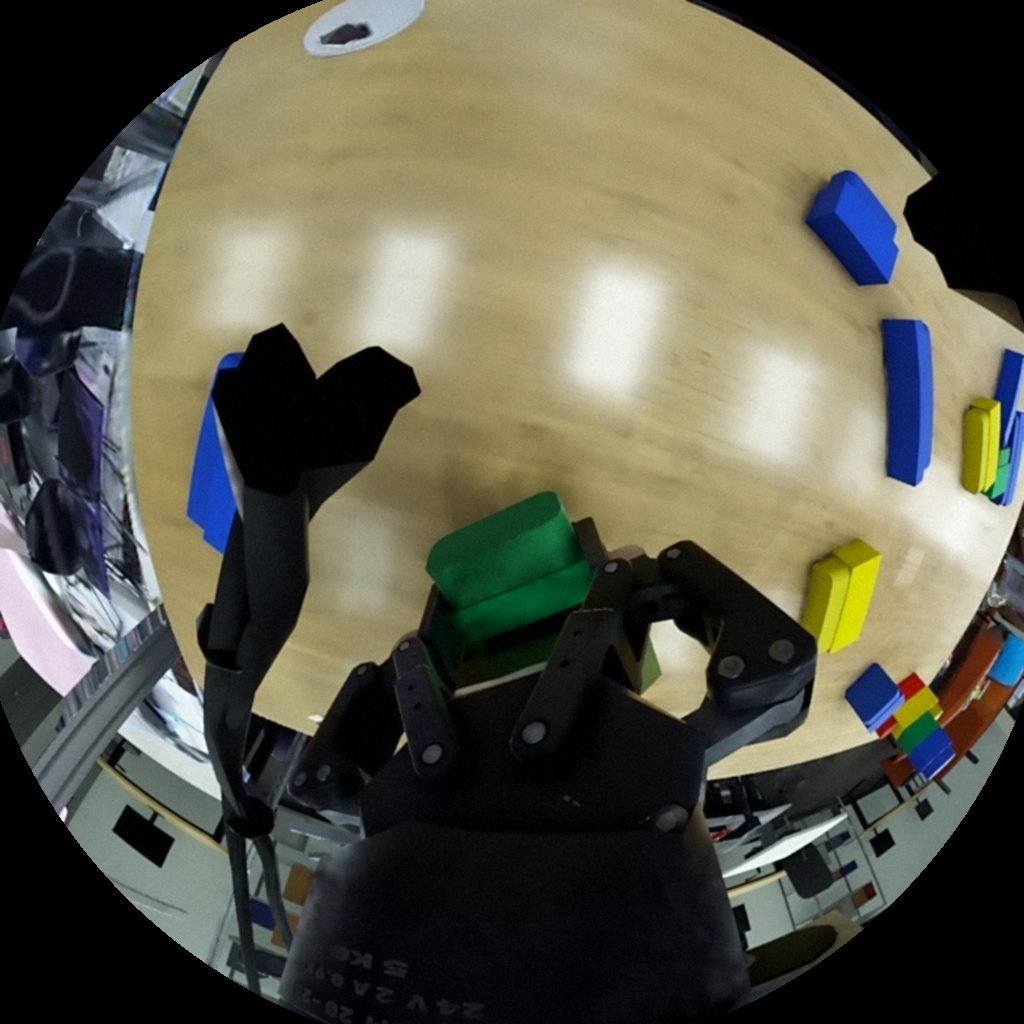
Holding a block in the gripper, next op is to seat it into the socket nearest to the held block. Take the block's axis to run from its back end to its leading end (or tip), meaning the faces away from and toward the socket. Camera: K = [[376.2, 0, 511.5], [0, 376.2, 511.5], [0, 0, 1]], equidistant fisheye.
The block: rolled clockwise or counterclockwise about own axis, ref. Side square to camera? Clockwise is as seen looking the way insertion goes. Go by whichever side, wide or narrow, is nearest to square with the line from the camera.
clockwise

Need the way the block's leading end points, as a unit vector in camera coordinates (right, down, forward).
[0.44, 0.80, 0.40]

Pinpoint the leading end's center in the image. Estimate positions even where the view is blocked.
(530, 598)

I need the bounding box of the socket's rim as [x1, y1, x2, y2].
[462, 573, 601, 663]

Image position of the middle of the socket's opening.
(528, 618)

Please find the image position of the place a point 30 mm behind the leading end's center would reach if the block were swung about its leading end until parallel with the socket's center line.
(501, 544)

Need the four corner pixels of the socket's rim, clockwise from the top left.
(470, 618), (588, 573), (601, 615), (462, 663)

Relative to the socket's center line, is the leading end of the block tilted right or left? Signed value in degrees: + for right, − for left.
2

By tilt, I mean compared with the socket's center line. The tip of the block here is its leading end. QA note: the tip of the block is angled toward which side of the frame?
Right

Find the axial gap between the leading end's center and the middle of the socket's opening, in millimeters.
9 mm

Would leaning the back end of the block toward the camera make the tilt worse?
Yes

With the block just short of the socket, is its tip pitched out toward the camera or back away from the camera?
Back away from the camera

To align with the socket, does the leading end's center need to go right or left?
left

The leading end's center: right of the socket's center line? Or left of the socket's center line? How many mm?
right, 6 mm

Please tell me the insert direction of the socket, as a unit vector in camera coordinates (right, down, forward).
[0.43, 0.84, 0.34]

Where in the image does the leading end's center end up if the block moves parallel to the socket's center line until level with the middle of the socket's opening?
(538, 612)

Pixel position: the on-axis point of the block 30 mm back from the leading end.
(500, 547)
